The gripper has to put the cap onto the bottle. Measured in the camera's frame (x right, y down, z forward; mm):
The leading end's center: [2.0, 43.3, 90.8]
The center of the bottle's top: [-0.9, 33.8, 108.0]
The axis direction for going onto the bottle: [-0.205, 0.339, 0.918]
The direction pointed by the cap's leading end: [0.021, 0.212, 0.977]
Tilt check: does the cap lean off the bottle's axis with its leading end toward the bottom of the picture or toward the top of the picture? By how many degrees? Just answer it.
up, 8 degrees
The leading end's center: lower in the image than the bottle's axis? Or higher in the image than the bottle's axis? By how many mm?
lower, 14.8 mm
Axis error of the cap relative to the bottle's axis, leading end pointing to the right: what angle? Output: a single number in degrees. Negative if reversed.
13
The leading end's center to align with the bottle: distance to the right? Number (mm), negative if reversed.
-0.2
